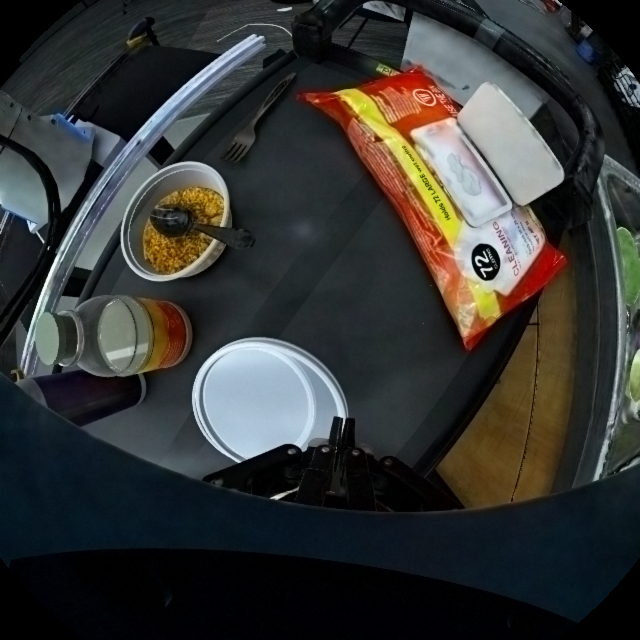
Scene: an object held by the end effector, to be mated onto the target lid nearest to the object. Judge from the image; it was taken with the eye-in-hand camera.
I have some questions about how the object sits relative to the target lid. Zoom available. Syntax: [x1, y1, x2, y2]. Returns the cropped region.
[150, 200, 420, 470]
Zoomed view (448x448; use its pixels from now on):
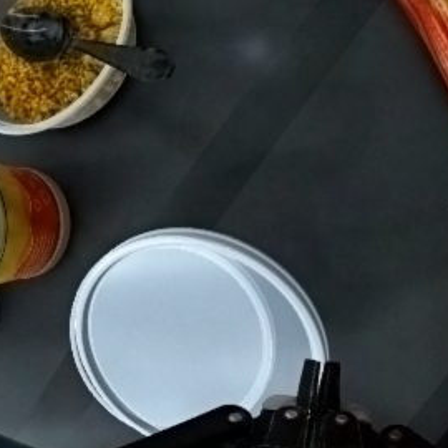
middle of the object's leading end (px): (196, 353)
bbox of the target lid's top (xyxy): [69, 237, 274, 439]
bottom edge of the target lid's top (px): (172, 439)
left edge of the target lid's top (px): (69, 336)
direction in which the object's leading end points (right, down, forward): [0.13, -0.22, 0.97]
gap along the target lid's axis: 37 mm
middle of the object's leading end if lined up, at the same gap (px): (145, 366)
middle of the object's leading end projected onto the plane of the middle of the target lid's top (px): (209, 332)
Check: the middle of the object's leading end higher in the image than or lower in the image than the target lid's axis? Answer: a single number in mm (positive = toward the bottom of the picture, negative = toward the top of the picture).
-8
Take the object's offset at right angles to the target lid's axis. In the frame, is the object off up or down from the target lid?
up
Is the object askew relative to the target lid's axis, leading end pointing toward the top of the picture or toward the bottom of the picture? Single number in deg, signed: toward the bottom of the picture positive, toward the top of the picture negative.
-14
